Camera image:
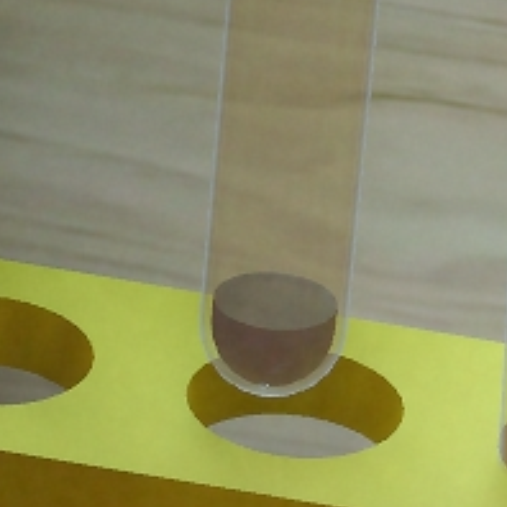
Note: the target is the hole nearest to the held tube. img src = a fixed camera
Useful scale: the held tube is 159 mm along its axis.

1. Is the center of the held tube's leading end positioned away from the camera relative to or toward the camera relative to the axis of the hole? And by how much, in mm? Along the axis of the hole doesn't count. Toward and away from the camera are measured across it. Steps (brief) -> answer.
Lower end at (267, 387), hole at (295, 402)
Gap along the axis ≈ 2.0 mm
Pushed straight in, it lands at (265, 405)
Its miss has a component of 5.9 px toward the camera
Scale that way ≈ 4.96 px/mm
Offset = 5.9 / 4.96 = 1.2 mm
So: Toward, 1.2 mm
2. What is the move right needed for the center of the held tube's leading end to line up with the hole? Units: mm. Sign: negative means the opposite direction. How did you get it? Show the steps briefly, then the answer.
Lower end at (267, 387), hole at (295, 402)
Gap along the axis ≈ 2.0 mm
Pushed straight in, it lands at (265, 405)
Its miss has a component of 29.0 px left
Scale that way ≈ 9.84 px/mm
Offset = 29.0 / 9.84 = 2.9 mm
So: 2.9
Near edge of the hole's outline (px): (289, 458)
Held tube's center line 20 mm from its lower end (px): (283, 212)
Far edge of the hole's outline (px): (300, 347)
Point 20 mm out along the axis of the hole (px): (312, 231)
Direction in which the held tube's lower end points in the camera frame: [-0.11, 0.89, 0.45]
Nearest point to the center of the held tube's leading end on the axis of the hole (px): (297, 384)
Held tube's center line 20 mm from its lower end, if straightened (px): (284, 216)
